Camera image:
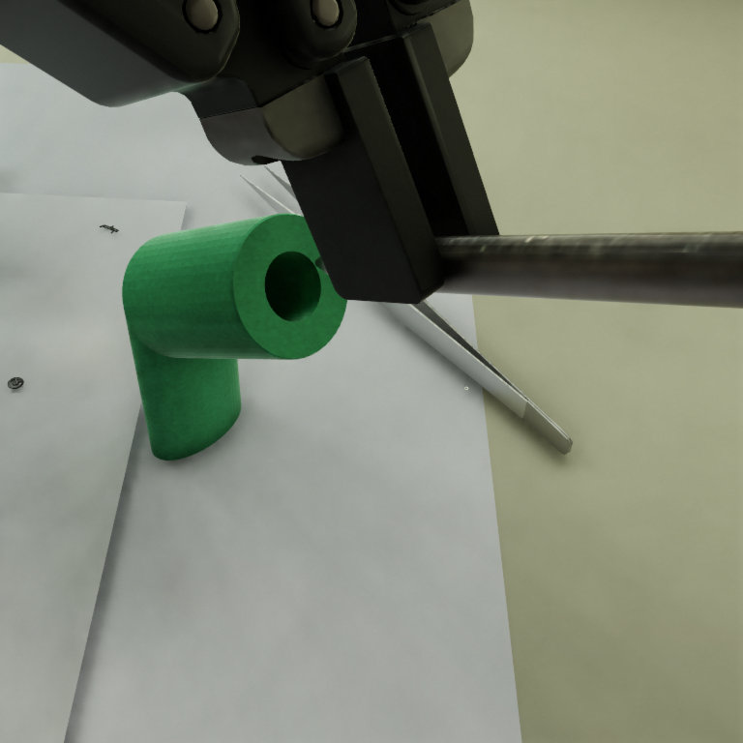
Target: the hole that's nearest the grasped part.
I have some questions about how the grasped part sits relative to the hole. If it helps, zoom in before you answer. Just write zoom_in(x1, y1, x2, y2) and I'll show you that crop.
zoom_in(220, 190, 400, 370)
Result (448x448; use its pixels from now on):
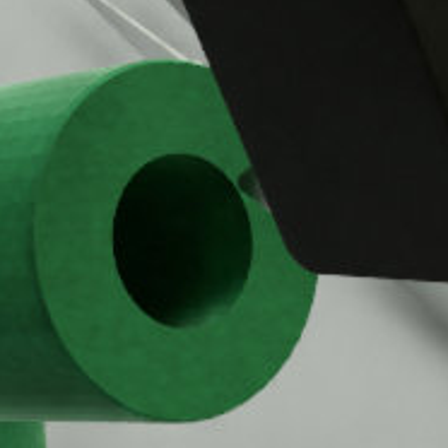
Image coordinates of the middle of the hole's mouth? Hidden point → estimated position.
(184, 241)
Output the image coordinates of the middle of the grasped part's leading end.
(243, 181)
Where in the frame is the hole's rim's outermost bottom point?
(192, 328)
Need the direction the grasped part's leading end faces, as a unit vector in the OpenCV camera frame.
[-0.63, -0.10, 0.77]
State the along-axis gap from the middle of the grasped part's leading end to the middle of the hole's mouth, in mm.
12.3 mm
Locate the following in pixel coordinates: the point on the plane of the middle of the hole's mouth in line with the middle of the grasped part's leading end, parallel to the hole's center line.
(149, 191)
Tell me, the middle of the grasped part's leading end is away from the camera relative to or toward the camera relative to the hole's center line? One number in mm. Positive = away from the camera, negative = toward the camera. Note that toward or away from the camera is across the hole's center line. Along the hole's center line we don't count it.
-3.0
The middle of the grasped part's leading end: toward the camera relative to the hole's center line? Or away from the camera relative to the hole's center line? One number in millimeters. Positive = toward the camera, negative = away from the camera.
3.0
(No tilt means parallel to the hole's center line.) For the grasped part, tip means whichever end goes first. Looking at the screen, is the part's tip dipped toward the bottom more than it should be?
No
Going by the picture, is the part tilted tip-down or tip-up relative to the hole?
tip-up
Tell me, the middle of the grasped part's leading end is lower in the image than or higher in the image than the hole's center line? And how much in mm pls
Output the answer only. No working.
higher, 4.3 mm
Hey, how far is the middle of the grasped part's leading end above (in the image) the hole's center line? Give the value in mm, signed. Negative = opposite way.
4.3
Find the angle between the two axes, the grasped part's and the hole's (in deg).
5°
